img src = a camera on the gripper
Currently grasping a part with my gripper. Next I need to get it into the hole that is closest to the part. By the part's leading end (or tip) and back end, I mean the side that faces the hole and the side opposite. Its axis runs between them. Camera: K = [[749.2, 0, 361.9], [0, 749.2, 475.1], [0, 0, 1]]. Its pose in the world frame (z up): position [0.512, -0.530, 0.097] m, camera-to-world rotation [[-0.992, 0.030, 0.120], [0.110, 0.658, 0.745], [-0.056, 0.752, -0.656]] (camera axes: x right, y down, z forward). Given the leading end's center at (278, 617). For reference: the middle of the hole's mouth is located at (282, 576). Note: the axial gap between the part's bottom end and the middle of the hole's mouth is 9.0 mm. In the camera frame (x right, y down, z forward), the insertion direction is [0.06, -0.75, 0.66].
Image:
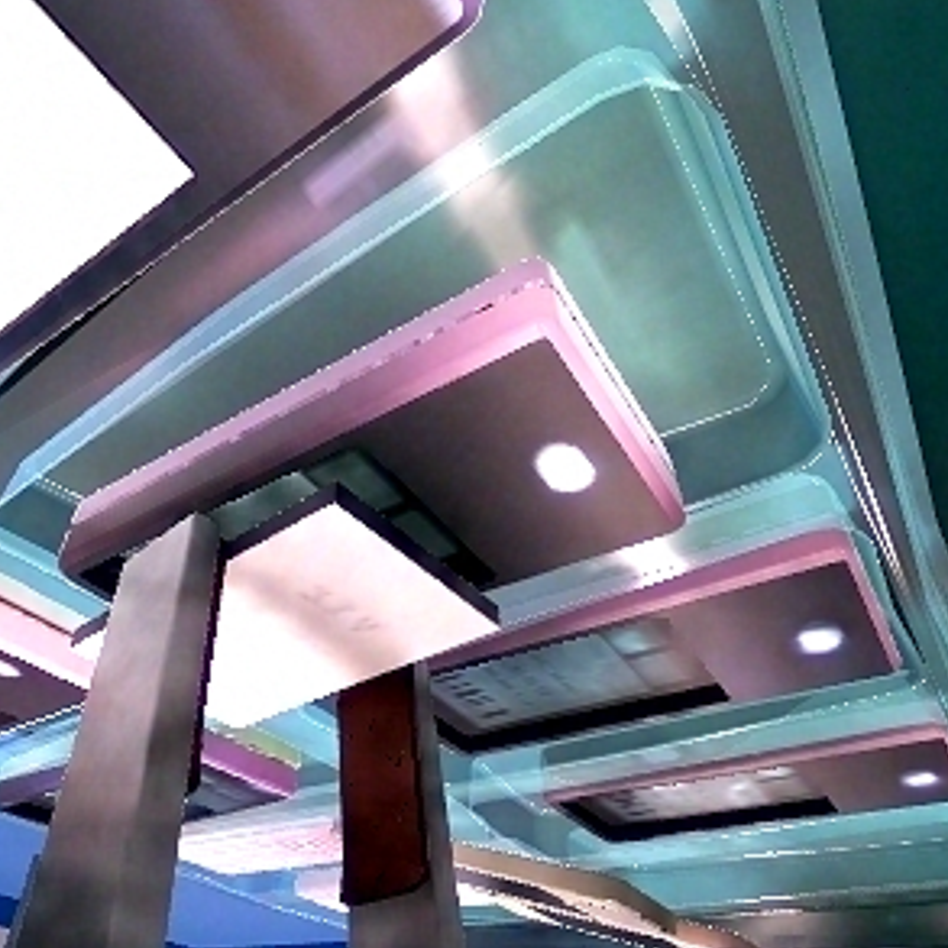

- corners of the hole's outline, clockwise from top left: (73, 574), (361, 438), (502, 578), (230, 666)
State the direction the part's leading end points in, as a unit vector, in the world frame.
[0.01, 0.03, -1.00]
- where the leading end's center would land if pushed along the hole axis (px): (284, 575)
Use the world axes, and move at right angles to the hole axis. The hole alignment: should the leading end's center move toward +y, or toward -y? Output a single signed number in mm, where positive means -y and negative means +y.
0
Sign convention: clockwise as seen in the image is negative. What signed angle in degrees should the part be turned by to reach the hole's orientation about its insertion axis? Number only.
-5
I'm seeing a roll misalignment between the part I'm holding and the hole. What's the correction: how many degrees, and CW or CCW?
5° CW
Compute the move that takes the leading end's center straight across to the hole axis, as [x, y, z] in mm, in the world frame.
[0.5, 0.1, 0.0]
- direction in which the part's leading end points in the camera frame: [0.05, -0.73, 0.68]
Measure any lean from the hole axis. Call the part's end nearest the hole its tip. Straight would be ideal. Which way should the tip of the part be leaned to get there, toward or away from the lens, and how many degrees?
Toward the lens, 2°
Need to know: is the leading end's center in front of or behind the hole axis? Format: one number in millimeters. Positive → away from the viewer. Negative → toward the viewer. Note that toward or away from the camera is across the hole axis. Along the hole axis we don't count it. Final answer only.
0
